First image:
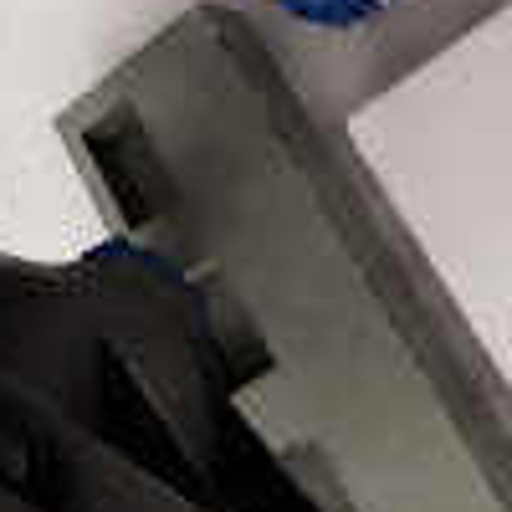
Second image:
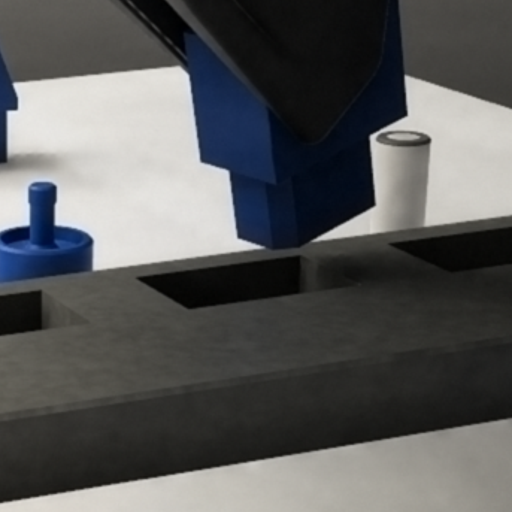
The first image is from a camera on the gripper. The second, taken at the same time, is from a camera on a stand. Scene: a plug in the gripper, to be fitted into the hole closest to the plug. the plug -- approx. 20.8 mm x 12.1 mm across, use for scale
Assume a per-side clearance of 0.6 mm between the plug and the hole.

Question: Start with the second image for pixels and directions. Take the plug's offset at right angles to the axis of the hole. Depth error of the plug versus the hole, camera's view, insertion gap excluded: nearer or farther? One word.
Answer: farther
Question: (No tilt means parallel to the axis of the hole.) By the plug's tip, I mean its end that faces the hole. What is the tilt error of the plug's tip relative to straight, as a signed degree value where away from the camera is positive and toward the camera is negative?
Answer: +10°
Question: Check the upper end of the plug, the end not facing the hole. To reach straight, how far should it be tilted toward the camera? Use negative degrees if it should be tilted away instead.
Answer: -10°
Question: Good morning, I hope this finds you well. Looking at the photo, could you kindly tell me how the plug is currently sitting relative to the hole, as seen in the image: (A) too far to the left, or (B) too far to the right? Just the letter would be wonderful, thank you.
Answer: B
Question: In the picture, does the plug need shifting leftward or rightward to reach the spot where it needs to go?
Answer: It needs shifting leftward.
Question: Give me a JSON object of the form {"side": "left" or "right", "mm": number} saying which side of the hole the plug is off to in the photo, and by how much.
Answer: {"side": "right", "mm": 7.1}
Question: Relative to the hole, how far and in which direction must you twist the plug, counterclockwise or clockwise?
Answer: Twist it 14° clockwise.
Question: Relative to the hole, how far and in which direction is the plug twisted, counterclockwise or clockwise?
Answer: It's twisted 14° counterclockwise.
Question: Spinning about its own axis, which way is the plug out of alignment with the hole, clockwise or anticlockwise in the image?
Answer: It's out anticlockwise.
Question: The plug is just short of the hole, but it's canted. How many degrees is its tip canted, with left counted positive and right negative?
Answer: -8°
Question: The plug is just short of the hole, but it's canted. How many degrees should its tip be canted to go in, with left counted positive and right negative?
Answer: +8°
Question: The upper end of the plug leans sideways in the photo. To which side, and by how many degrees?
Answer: Left, 8°
